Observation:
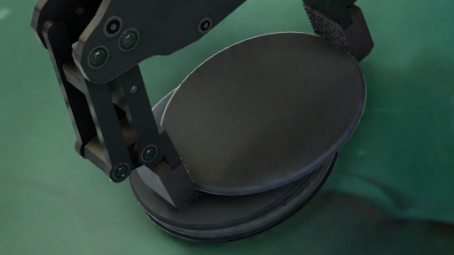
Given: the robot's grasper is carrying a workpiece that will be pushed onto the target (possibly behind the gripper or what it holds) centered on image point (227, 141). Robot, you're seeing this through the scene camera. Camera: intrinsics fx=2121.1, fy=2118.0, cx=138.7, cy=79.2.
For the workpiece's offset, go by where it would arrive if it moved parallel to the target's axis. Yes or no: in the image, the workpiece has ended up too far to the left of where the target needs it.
No

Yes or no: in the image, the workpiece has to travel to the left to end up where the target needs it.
Yes
